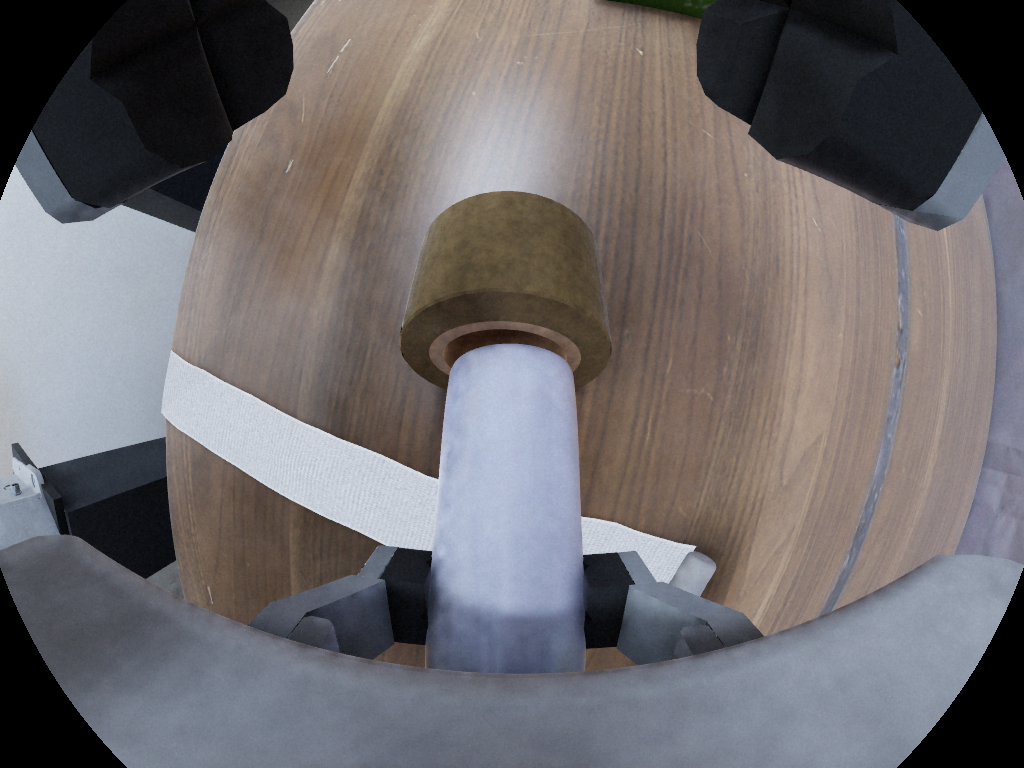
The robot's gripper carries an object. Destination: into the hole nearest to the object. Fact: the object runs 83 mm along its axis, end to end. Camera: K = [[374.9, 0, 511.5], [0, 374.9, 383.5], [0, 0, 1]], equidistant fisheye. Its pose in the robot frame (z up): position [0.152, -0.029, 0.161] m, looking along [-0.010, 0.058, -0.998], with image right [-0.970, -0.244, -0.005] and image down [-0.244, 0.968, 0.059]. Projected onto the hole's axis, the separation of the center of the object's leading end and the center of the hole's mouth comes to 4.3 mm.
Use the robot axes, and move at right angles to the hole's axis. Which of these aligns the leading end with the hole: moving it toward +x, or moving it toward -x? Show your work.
Move to the right ≈ -2.2 mm, along [-0.98, -0.20, -0.01]
Move away from the viewer ≈ -0.6 mm, along [-0.09, 0.49, -0.87]
x: -2.2 × -0.98 + -0.6 × -0.09 = 2.2 mm
=> +x

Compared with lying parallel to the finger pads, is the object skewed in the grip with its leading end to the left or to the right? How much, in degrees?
0°

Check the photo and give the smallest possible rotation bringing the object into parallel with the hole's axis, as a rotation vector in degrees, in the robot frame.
[-6, -1, -1]

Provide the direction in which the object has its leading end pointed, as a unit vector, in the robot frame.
[0.18, -0.79, -0.58]

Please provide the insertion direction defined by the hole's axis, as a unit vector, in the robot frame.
[0.18, -0.85, -0.49]

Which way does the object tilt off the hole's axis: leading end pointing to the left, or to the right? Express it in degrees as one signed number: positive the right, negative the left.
-1

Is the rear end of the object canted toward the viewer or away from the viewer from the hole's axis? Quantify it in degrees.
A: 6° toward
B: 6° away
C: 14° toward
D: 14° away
A

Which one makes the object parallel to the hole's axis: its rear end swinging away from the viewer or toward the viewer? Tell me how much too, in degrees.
Away, 6°

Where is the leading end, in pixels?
(511, 374)

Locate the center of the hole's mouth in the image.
(504, 359)

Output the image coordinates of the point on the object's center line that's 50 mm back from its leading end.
(507, 554)

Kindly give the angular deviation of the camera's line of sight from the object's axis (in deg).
56°

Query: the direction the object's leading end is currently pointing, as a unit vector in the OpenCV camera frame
[0.02, -0.85, 0.53]

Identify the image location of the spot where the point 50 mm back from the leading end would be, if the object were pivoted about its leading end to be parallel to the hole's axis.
(505, 555)

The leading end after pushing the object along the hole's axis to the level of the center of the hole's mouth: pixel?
(512, 360)

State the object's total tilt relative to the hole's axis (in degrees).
6°
